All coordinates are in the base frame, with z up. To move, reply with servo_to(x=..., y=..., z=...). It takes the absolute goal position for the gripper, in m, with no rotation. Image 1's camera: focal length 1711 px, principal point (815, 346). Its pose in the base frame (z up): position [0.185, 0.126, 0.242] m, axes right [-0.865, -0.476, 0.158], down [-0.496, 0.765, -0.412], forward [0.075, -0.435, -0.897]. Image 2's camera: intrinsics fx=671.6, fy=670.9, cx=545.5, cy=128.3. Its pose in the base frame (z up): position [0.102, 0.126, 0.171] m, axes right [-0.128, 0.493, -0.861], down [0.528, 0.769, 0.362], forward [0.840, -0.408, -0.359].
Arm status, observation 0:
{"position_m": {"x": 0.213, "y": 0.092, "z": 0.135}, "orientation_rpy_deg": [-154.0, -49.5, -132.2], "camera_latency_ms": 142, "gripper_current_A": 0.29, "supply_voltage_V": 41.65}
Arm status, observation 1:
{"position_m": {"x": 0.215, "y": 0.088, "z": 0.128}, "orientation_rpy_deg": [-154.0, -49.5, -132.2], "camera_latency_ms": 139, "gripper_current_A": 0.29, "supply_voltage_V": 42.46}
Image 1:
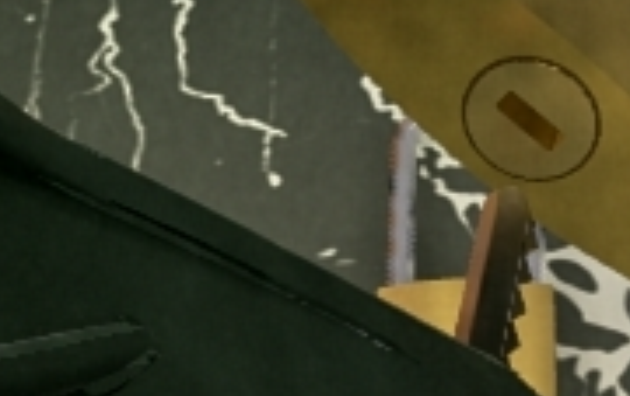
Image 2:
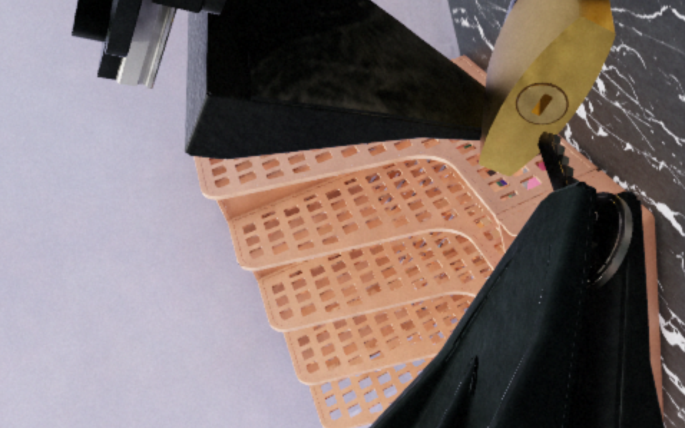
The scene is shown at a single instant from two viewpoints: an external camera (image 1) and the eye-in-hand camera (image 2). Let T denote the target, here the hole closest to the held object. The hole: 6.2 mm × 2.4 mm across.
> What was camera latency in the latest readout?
139 ms
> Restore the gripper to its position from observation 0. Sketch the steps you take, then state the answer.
Now at {"x": 0.215, "y": 0.088, "z": 0.128}
Move by {"x": -0.002, "y": 0.004, "z": 0.007}
x: 0.215 - 0.002 = 0.213
y: 0.088 + 0.004 = 0.092
z: 0.128 + 0.007 = 0.135
So: servo_to(x=0.213, y=0.092, z=0.135)
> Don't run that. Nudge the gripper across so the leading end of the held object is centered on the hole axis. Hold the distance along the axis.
servo_to(x=0.215, y=0.088, z=0.128)
